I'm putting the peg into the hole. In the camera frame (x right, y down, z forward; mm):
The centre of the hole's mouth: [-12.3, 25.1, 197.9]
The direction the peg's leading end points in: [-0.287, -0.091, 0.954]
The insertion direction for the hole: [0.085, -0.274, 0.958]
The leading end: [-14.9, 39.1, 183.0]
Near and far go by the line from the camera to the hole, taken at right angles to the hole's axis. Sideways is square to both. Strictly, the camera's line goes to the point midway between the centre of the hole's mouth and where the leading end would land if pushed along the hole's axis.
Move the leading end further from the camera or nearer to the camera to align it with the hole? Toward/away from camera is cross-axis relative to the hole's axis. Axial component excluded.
Nearer
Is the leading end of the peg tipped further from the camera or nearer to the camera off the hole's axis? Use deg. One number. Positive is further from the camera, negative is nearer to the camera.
17
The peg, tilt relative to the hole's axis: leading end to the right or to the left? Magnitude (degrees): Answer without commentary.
17° left
